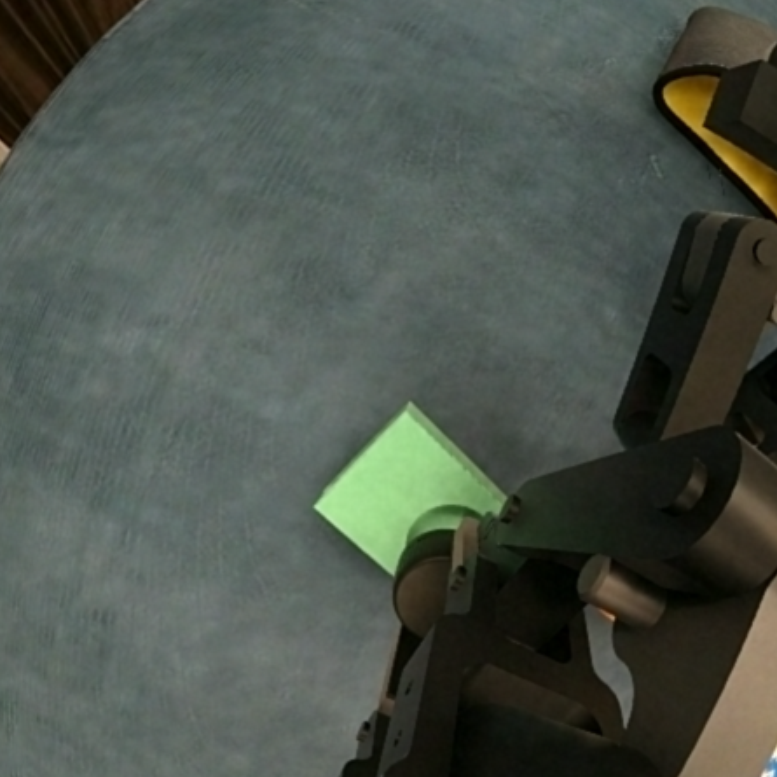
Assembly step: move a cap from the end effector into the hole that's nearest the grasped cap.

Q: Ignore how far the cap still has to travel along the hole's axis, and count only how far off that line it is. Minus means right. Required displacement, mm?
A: -2.0 mm
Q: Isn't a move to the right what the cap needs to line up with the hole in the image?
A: Yes
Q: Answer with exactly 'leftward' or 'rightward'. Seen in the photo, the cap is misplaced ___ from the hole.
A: leftward
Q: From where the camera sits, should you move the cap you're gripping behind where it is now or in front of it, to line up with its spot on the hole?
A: Behind
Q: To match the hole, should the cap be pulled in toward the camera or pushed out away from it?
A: Pushed out
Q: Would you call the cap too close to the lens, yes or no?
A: Yes
